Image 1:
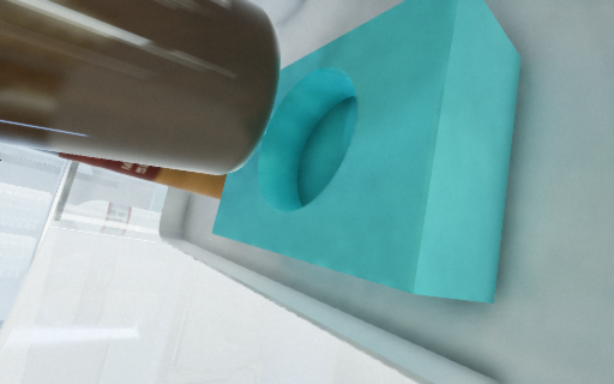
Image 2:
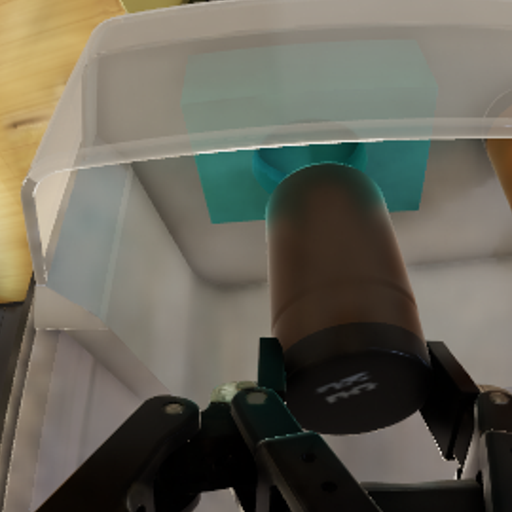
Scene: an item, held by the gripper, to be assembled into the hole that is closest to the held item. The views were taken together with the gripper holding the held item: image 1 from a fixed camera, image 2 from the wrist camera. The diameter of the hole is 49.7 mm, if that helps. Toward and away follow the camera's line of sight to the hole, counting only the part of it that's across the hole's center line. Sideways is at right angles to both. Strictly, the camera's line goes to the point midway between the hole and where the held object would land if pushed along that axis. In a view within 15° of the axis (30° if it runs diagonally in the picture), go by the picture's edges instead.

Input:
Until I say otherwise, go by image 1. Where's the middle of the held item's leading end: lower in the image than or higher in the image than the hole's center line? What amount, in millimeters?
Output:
4.0 mm higher

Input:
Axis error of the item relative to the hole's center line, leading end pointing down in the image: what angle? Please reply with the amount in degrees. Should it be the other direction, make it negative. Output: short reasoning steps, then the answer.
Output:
Leading end at (244, 97)
30 mm back along its center line: (133, 62)
If it were straight, that would be at (137, 43)
The difference has a component of 19.2 px down in the image
At about 4.12 px/mm, that's 19.2 / 4.12 = 4.7 mm
Its tail end leans asin(4.7 / 30) = 9° that way, so its leading end points up in the image
So: -9

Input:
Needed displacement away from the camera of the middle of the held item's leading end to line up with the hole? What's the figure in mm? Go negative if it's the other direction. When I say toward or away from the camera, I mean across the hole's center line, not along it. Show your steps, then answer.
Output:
Image 1: leading end at (244, 97), hole at (298, 138)
Image 2: leading end at (324, 207), hole at (310, 164)
Let g be the gap along the axis, d the offset away from image 1's camera, and s the offset downward in image 1
s ≈ -4.0 mm
In image 1 it looks 20.3 mm out along the axis: 0.85 g + 0.52 d + 0.01 s = 20.3
In image 2 it looks 3.8 mm across the axis (right is positive): 0.9 d + 0.44 s = 3.8
Solving: g = 20.2 mm, d = 6.2 mm
So: -6.2
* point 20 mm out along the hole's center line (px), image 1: (245, 113)
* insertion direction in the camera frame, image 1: [0.76, 0.26, 0.60]
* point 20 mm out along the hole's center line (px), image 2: (313, 197)
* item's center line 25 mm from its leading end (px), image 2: (331, 247)
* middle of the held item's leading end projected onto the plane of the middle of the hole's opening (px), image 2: (319, 173)
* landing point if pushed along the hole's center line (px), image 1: (295, 123)

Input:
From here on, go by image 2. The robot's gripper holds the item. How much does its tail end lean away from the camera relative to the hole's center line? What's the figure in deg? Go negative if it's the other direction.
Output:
-9

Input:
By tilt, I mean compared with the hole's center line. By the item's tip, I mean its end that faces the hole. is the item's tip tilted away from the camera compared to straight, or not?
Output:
yes
